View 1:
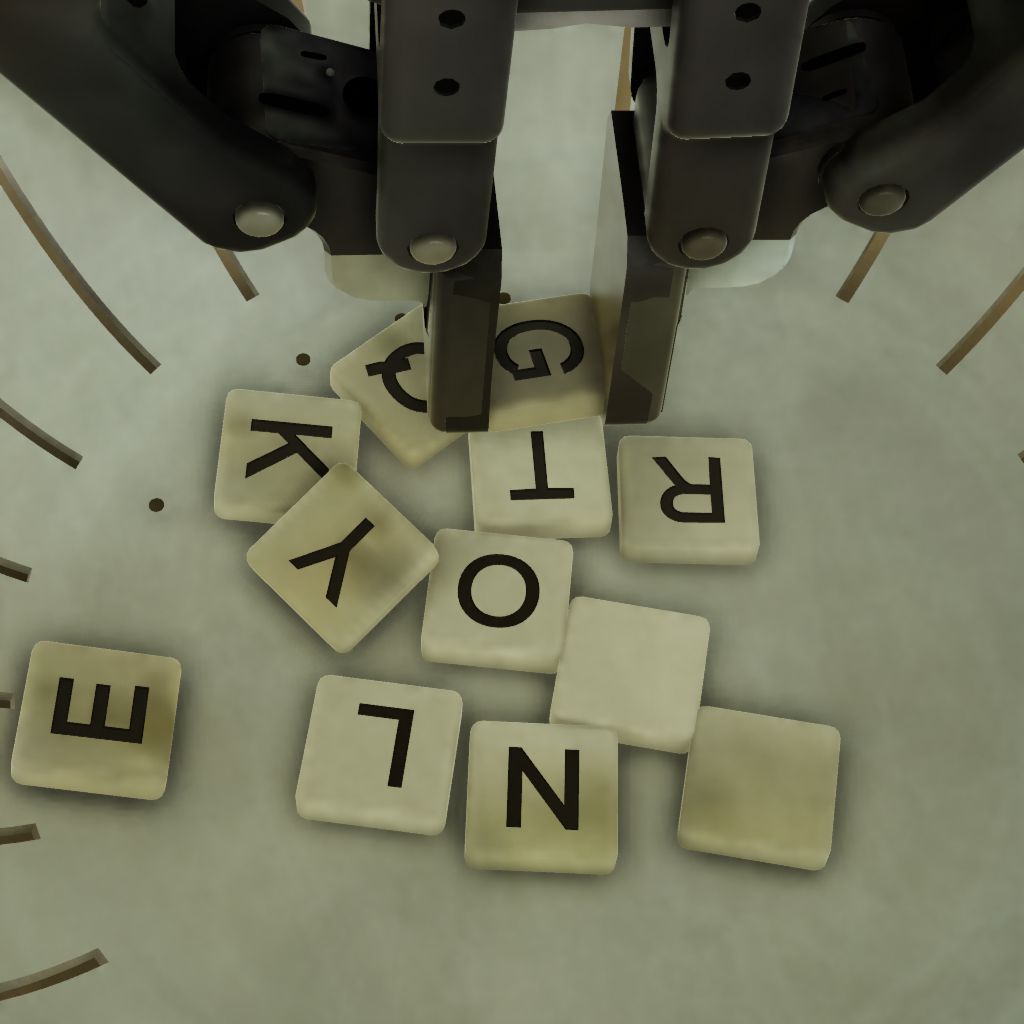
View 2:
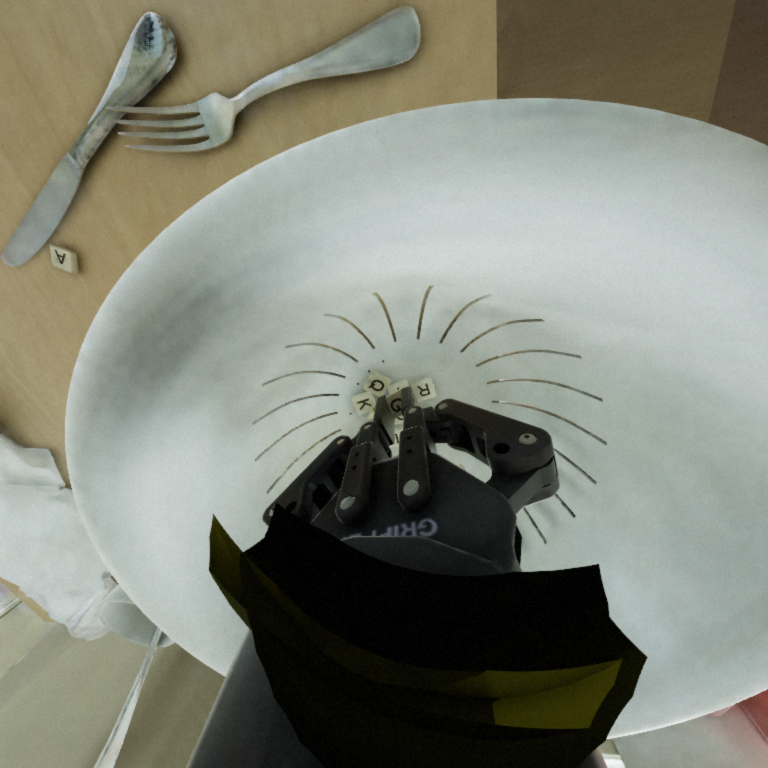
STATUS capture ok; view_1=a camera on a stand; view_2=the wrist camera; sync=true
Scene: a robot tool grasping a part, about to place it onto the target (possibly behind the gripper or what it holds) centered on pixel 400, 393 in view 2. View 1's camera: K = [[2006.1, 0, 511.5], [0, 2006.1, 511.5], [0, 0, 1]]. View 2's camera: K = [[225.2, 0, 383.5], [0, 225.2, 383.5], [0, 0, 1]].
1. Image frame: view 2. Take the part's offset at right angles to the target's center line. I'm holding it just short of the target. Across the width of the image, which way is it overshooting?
To the left.
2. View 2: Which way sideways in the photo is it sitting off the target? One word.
left
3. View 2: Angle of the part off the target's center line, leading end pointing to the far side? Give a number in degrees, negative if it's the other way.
7
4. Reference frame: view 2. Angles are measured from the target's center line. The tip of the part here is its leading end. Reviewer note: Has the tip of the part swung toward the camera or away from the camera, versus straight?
The tip has swung 7° away from the camera.
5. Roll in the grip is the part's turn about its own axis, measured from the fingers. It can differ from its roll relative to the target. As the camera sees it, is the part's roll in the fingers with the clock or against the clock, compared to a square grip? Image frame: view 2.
against the clock
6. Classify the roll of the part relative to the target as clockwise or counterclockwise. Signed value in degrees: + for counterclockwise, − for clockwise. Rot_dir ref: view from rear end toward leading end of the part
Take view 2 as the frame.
10
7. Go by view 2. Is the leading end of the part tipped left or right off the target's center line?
Right
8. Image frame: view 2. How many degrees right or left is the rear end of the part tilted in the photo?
3° left.
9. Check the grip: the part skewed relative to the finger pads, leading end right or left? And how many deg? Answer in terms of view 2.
Can't tell exactly from this view: probably between 30° left and 11° right. I'd look again from closer, or from another side.
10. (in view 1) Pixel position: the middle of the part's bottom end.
(537, 373)
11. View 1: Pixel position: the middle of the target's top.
(540, 465)
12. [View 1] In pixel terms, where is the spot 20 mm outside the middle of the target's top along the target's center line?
(549, 377)
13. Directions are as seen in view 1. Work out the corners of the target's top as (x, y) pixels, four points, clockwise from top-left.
(467, 411), (602, 408), (614, 520), (475, 524)
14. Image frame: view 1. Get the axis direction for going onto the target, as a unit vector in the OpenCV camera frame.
[-0.04, 0.55, 0.83]
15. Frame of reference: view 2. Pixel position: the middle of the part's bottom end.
(398, 402)
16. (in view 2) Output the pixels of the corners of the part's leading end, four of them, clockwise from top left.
(382, 398), (401, 387), (414, 406), (394, 417)
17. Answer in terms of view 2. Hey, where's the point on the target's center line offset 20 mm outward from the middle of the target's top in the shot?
(400, 402)
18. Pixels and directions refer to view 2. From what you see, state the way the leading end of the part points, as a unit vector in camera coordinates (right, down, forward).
[0.13, -0.22, 0.97]
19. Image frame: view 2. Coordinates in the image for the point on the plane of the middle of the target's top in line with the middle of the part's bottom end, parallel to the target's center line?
(398, 393)
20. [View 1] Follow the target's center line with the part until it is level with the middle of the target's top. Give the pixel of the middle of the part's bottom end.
(529, 461)
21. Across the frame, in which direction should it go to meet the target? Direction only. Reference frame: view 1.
right
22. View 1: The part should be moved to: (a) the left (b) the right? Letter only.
b
